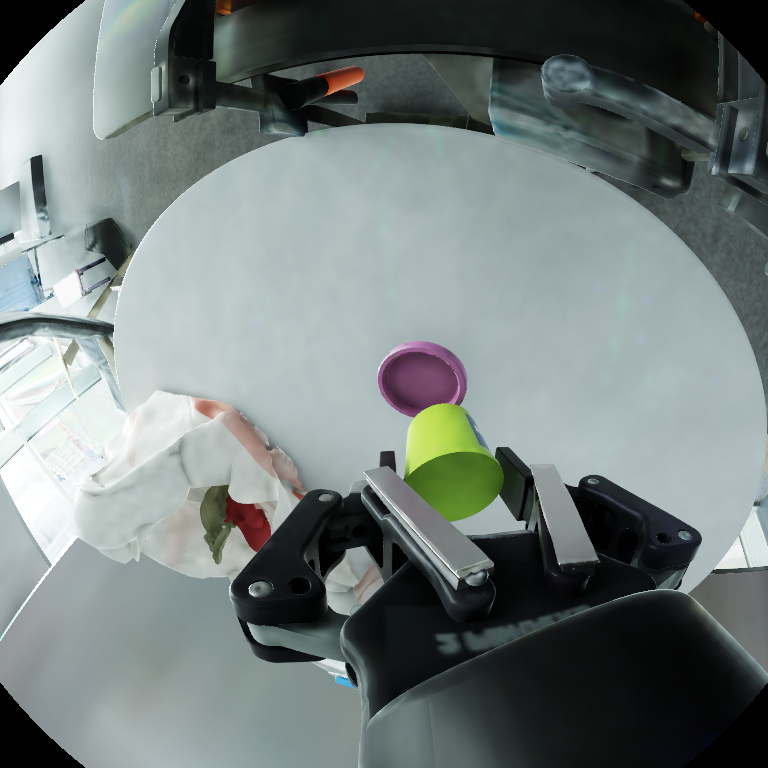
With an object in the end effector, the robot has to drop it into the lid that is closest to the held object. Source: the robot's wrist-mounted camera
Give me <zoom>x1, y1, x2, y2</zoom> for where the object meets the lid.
<zoom>280, 320, 520, 560</zoom>
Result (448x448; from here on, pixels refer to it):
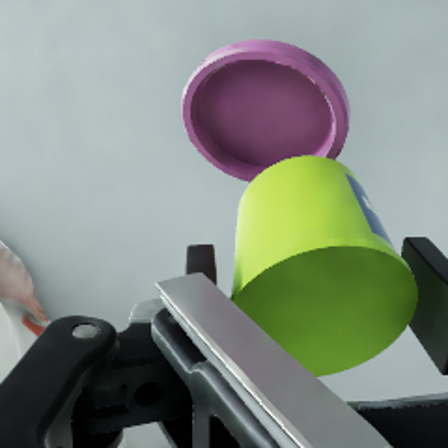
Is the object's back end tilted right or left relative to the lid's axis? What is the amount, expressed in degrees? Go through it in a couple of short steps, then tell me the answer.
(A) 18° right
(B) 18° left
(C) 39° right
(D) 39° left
Leading end at [300, 205]
30 mm back along its center line: [318, 271]
If it were straight, that would be at [277, 278]
The difference has a component of 34.6 px right
At about 3.78 px/mm, that's 34.6 / 3.78 = 9.2 mm
Its back end leans asin(9.2 / 30) = 18° that way, so its leading end points left
Answer: A
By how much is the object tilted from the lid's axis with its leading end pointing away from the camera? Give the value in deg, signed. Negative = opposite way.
12
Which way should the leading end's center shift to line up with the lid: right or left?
Left
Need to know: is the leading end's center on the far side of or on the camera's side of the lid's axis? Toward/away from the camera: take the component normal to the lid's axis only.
Far side
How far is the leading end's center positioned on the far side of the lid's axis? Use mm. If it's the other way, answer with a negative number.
18.1
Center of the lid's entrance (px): [260, 122]
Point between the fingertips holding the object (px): [305, 270]
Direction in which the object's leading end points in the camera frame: [-0.01, -0.45, 0.89]
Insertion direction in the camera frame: [0.32, -0.54, 0.78]
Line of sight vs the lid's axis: 36°
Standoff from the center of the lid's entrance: 8.0 mm
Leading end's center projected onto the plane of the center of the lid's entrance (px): [305, 189]
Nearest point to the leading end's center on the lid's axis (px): [254, 137]
